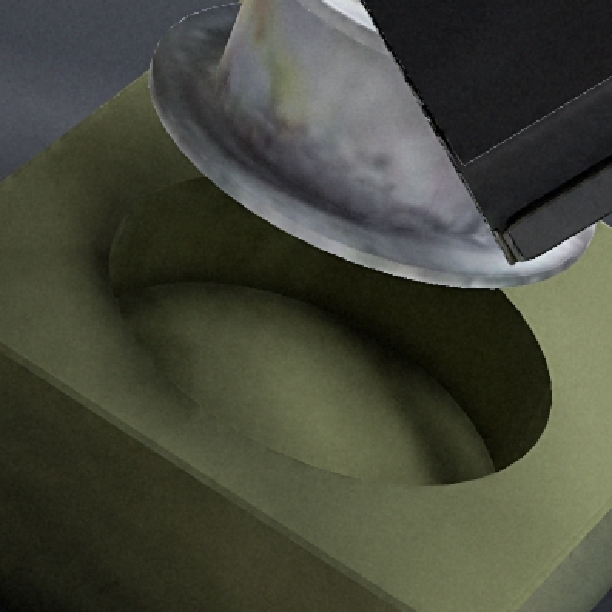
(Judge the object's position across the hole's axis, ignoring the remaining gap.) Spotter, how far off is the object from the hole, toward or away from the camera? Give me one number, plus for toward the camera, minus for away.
-4.9 mm
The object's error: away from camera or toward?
Away from the camera.
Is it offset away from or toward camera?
Away
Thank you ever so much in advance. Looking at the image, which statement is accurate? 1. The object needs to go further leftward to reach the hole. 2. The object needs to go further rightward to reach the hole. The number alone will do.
2
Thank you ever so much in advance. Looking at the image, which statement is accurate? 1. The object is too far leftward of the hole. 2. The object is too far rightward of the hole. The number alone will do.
1
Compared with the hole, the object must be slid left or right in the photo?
Right
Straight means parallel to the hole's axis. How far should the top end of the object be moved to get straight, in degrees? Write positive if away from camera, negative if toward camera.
-3.2°
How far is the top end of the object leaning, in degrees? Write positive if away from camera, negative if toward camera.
+3.2°
